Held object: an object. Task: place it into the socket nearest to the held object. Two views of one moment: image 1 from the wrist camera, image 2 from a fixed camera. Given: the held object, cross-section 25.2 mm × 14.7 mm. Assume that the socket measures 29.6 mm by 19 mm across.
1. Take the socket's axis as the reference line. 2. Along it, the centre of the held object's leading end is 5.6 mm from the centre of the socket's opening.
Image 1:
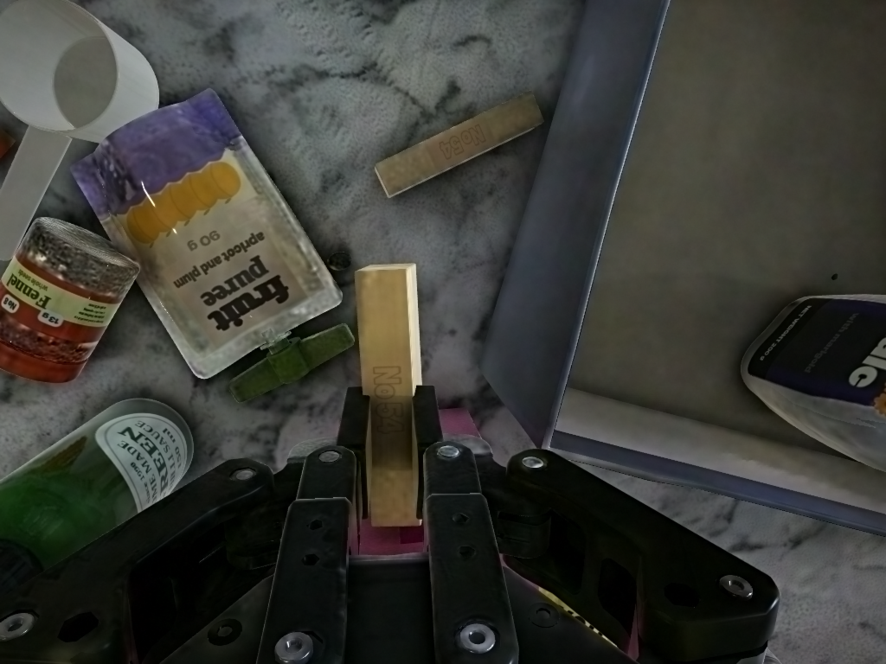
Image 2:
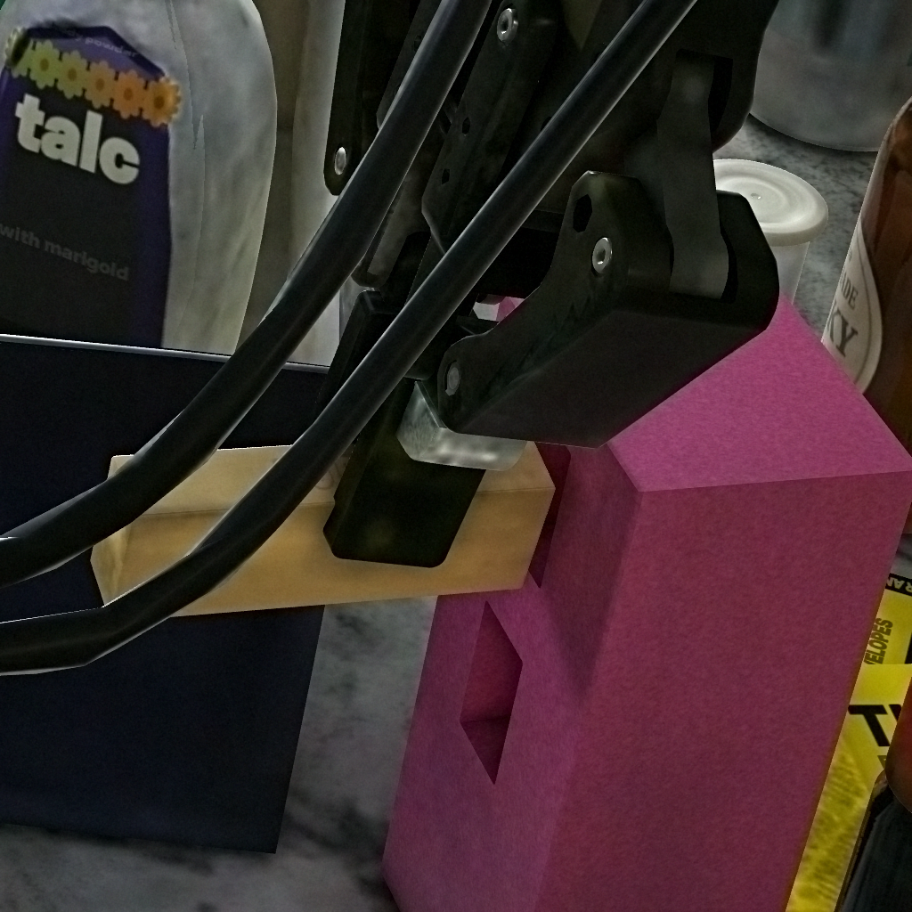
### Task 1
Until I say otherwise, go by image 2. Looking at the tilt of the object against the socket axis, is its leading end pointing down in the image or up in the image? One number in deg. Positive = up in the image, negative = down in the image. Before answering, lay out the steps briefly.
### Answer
Leading end at [526, 510]
50 mm back along its center line: [255, 529]
If it were straight, that would be at [255, 531]
The difference has a component of 2.4 px up in the image
At about 5.91 px/mm, that's 2.4 / 5.91 = 0.4 mm
Its tail end leans asin(0.4 / 50) = 0° that way
So: 0
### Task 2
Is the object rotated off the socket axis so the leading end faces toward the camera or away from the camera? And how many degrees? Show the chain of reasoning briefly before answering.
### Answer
Leading end at [526, 510]
50 mm back along its center line: [255, 529]
If it were straight, that would be at [255, 531]
The difference has a component of 0.8 px away from the camera
At about 1.89 px/mm, that's 0.8 / 1.89 = 0.4 mm
Its tail end leans asin(0.4 / 50) = 0° that way
So: 0 degrees
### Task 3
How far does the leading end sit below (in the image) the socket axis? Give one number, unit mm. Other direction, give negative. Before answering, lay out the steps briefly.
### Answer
Leading end at [526, 510], socket at [535, 491]
Gap along the axis ≈ 5.6 mm
Pushed straight in, it lands at [555, 507]
Its miss has a component of 17.3 px down in the image
Scale that way ≈ 5.65 px/mm
Offset = 17.3 / 5.65 = 3.1 mm
So: +3.1
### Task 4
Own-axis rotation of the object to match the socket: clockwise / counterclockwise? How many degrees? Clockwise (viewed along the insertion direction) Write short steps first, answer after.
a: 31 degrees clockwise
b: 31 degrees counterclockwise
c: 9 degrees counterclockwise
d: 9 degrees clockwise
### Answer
Across its leading end, its midline runs from [512, 480] to [539, 539]
Matched to the socket, that would run from [511, 485] to [541, 534]
So it's rolled about 9° clockwise
So: c
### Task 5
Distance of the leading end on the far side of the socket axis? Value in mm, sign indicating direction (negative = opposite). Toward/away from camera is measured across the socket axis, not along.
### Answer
-7.9
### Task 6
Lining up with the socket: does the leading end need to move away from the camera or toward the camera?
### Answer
Away
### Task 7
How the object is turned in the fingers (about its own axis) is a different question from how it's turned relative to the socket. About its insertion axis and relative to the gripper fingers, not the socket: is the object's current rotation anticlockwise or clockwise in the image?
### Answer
clockwise
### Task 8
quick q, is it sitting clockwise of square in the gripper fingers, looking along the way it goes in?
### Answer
yes
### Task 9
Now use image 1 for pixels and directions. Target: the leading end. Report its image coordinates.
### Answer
[401, 507]
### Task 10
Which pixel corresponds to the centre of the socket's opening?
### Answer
[427, 518]
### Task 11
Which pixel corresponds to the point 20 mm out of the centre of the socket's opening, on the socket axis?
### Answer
[423, 458]
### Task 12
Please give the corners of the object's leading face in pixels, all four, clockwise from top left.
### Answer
[383, 491], [427, 490], [421, 526], [371, 527]
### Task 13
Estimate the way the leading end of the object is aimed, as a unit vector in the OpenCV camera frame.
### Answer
[0.04, 0.98, 0.17]
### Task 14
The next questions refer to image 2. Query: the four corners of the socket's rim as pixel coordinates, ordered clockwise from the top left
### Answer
[531, 393], [571, 454], [540, 590], [502, 526]
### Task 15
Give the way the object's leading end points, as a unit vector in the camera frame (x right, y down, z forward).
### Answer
[0.93, -0.06, 0.37]
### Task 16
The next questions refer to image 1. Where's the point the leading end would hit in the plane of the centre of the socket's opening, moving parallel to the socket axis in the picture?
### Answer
[402, 524]
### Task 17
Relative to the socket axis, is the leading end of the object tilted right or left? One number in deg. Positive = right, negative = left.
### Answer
-1
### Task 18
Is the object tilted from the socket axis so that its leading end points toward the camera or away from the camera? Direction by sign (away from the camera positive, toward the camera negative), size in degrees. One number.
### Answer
0
